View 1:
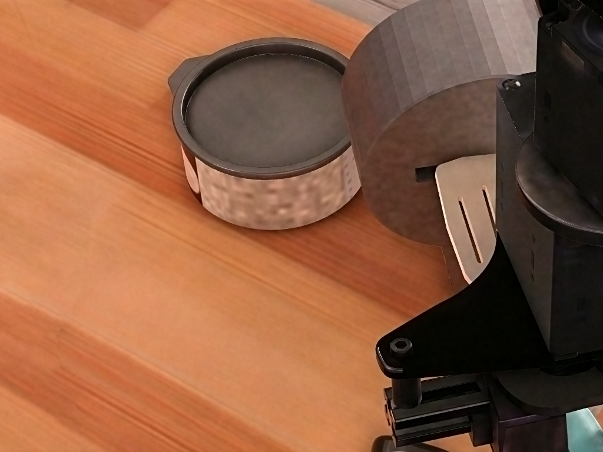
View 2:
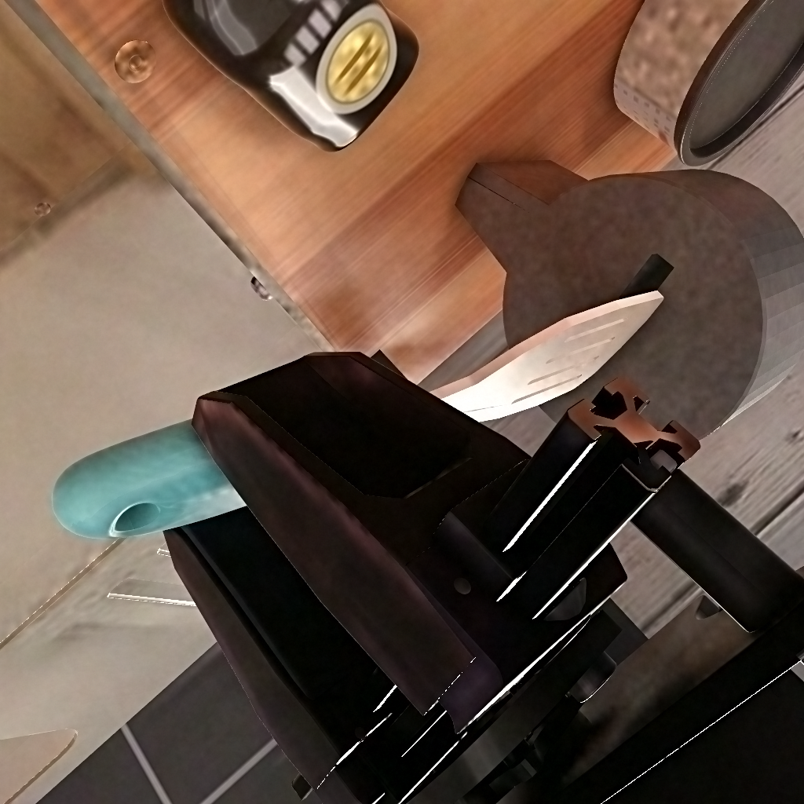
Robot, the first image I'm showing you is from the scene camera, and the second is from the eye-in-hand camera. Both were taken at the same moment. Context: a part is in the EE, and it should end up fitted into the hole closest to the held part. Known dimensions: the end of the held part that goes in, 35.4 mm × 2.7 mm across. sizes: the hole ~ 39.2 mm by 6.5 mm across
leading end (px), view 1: (488, 156)
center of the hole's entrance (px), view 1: (481, 166)
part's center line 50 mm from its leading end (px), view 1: (529, 288)
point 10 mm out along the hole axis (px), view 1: (488, 190)
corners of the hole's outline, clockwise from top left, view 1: (415, 168), (546, 149), (545, 165), (415, 183)
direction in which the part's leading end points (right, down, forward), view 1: [-0.15, -0.75, 0.65]
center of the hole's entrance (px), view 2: (616, 320)
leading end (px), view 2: (623, 338)
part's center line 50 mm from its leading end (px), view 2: (502, 379)
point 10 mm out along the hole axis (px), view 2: (597, 327)
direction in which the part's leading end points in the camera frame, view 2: [0.70, -0.22, 0.68]
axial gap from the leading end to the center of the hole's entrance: 0 mm
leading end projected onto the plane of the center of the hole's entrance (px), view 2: (624, 338)
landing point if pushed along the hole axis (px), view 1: (488, 155)
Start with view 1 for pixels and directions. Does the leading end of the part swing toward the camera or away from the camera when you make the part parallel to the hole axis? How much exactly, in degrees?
away, 1.9°
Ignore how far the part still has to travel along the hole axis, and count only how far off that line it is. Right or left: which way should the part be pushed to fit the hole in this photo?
It should be pushed to the left.
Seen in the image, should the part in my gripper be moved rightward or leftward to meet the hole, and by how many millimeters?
Leftward, 3 mm
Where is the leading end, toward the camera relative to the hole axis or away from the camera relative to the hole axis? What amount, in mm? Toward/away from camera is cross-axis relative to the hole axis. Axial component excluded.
toward, 4 mm
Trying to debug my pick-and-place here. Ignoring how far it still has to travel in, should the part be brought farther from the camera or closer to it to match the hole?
Farther
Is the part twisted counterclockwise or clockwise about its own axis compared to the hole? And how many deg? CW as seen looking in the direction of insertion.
clockwise, 5.4°
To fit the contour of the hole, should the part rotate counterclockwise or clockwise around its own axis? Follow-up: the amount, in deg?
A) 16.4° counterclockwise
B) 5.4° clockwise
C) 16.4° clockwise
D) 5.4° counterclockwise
D
